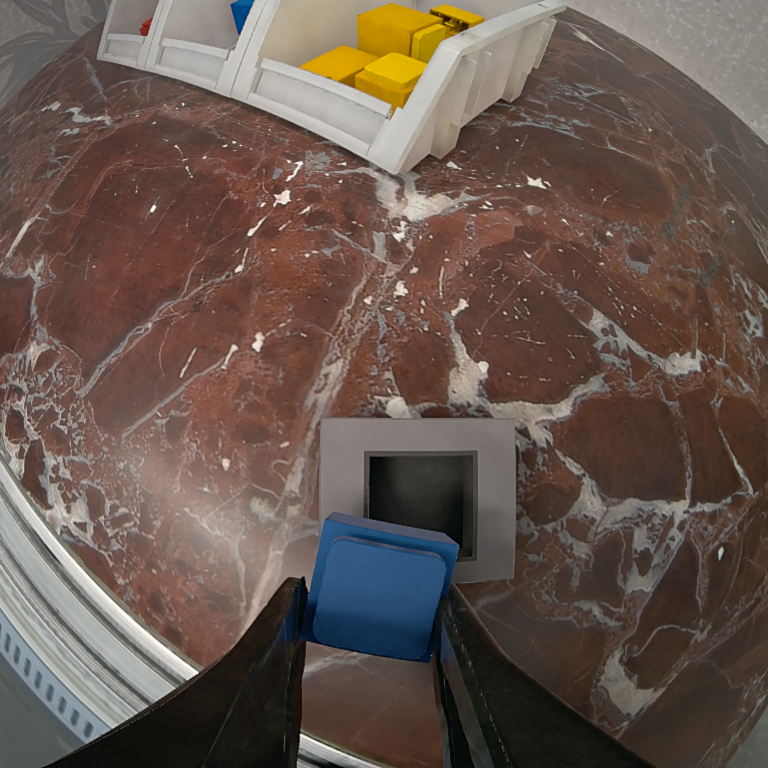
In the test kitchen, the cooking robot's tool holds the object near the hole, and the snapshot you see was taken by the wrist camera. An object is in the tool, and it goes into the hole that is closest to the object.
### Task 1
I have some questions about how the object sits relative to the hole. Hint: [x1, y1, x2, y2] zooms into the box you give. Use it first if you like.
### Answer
[210, 440, 520, 750]
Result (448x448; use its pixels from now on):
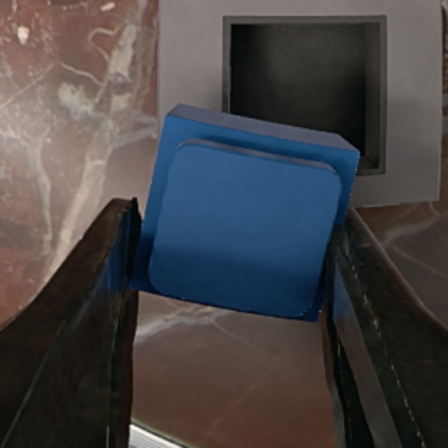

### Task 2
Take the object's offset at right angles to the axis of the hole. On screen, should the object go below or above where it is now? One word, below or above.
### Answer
above

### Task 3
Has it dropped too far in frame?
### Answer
Yes

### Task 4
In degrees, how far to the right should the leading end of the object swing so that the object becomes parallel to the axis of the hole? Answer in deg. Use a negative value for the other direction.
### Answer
0

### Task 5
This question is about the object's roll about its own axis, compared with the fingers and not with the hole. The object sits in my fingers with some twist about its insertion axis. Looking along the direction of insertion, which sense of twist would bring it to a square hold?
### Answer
Counterclockwise

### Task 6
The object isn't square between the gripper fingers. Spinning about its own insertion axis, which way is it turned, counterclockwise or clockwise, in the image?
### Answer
clockwise

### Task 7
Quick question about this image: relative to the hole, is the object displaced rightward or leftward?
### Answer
It's displaced leftward.

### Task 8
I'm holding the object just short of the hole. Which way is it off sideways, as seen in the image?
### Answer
Left.

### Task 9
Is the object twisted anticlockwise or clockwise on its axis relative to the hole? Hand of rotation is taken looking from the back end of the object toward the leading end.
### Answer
clockwise

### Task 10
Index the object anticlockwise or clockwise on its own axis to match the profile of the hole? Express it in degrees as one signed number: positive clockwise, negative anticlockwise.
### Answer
-11

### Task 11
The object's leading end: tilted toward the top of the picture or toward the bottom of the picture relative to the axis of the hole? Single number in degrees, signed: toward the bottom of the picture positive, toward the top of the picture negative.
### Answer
1

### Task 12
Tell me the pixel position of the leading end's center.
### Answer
[241, 196]

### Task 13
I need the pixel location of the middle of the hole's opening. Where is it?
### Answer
[305, 98]

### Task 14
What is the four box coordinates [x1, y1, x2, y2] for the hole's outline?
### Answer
[228, 21, 380, 172]

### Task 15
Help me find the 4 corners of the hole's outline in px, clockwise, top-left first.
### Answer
[229, 22], [380, 21], [379, 168], [228, 172]

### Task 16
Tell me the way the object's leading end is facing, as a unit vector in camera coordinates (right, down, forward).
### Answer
[-0.03, 0.24, 0.97]

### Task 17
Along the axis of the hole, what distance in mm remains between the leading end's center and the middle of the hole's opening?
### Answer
Hard to tell when looking along the axis: about 3 to 16 mm. A side view would settle it.

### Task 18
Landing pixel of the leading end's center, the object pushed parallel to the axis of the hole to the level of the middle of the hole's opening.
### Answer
[241, 180]

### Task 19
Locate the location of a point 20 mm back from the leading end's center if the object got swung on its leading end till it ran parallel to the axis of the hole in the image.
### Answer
[242, 231]

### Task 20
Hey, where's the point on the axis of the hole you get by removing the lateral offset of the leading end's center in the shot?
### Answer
[313, 105]
